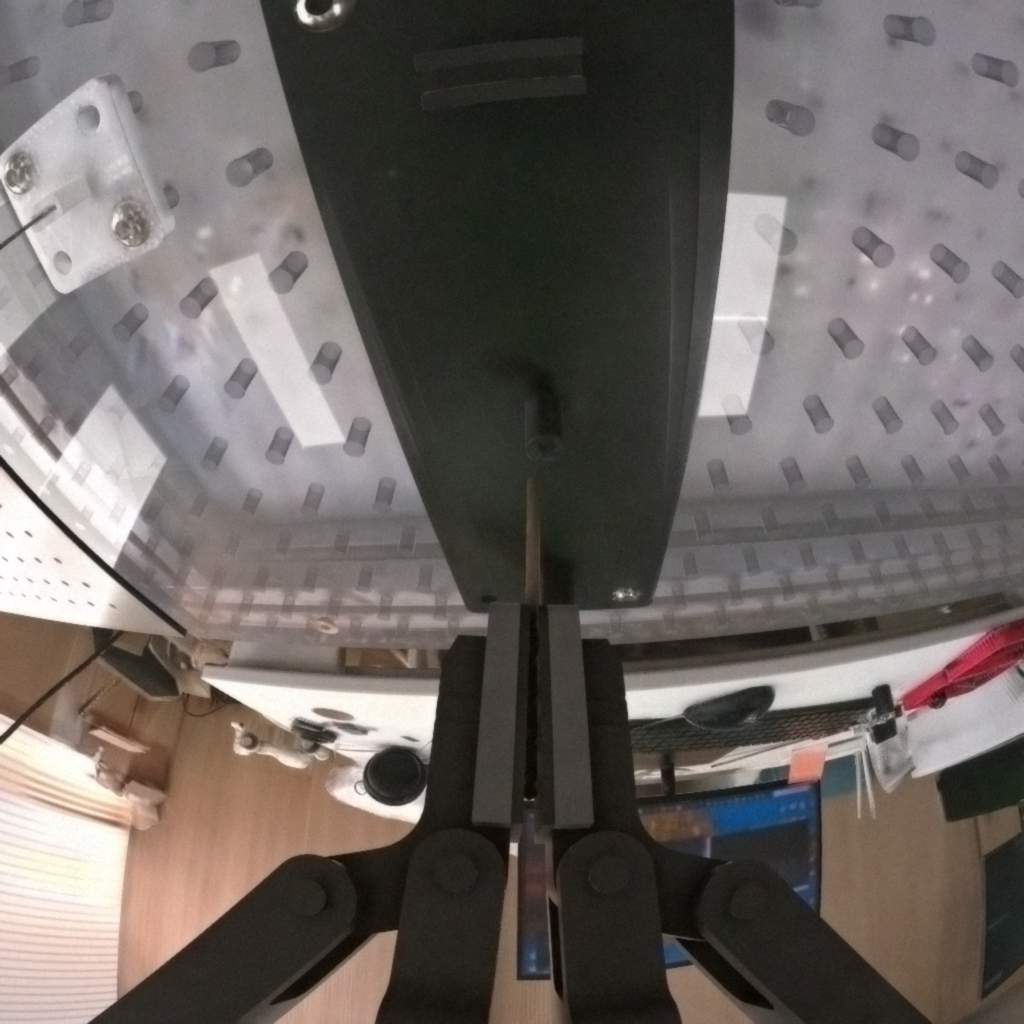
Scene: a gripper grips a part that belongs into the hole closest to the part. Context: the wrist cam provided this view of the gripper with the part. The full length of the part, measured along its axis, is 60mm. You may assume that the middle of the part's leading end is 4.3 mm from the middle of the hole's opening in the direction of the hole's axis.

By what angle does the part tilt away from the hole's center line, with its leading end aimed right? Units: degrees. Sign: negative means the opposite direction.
+1
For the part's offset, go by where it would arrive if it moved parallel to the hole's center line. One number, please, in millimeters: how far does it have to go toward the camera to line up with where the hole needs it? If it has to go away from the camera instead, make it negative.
+4 mm
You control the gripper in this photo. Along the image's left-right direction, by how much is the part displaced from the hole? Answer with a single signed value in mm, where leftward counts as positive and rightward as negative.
+2 mm
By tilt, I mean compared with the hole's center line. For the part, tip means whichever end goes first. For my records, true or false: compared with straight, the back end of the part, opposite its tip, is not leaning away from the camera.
False
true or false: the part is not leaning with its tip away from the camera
true
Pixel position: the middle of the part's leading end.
(533, 479)
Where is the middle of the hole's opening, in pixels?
(545, 450)
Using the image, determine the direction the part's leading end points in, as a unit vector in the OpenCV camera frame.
[0.03, -0.85, 0.53]
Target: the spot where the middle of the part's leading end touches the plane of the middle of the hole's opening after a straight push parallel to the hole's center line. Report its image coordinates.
(533, 463)
